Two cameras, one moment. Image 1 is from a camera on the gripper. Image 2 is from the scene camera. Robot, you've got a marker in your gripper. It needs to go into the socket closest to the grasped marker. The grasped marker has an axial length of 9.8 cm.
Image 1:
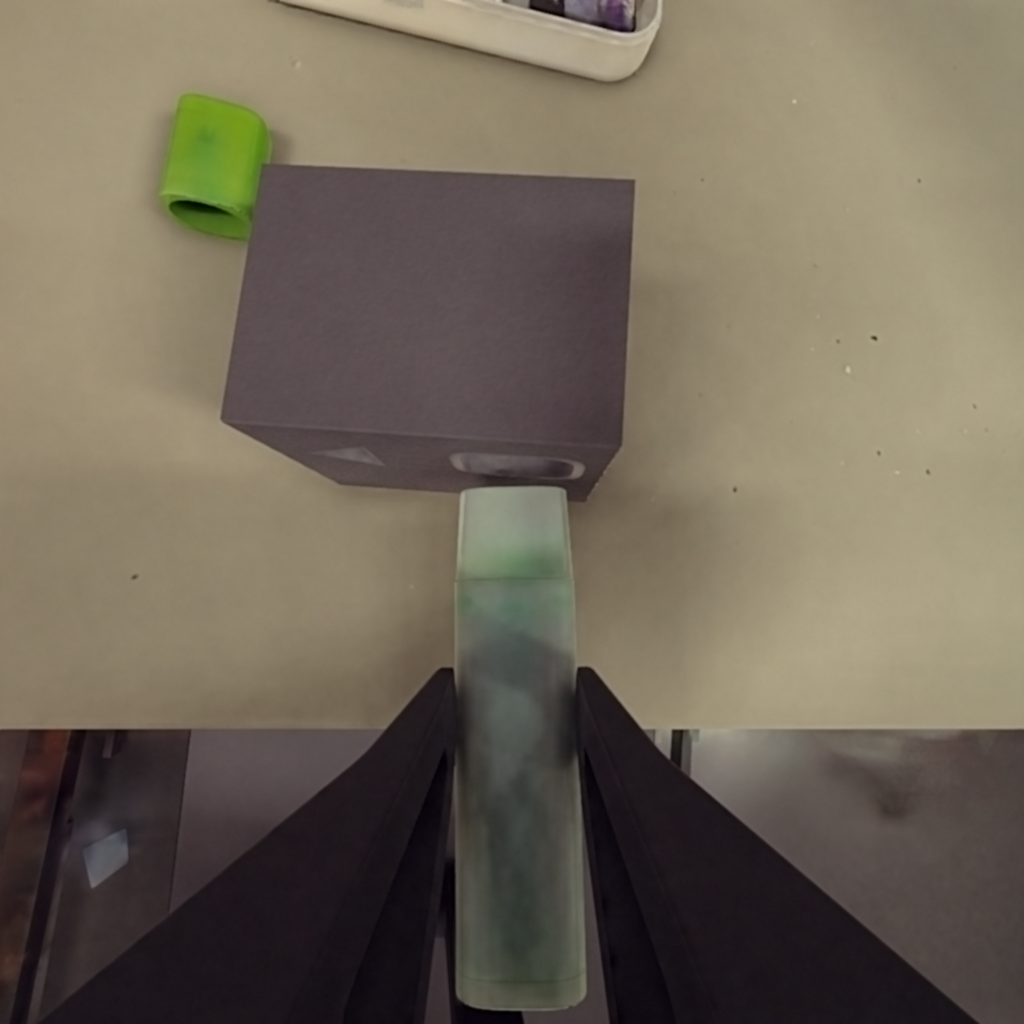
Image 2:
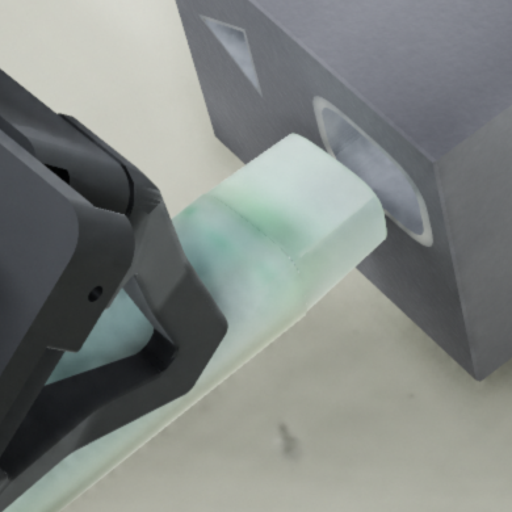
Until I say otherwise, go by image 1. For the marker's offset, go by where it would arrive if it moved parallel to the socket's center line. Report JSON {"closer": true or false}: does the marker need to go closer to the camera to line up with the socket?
{"closer": false}
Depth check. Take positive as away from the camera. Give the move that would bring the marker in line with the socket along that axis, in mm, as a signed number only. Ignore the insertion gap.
+2
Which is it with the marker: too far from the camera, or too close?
Too close to the camera, 2 mm.
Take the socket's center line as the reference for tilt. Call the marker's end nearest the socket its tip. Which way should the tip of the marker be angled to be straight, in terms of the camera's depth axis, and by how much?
Toward the camera, 3.9°
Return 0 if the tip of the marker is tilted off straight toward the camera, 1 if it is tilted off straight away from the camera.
1
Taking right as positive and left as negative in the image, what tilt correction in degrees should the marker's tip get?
5.3°
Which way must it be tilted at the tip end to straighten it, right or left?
right
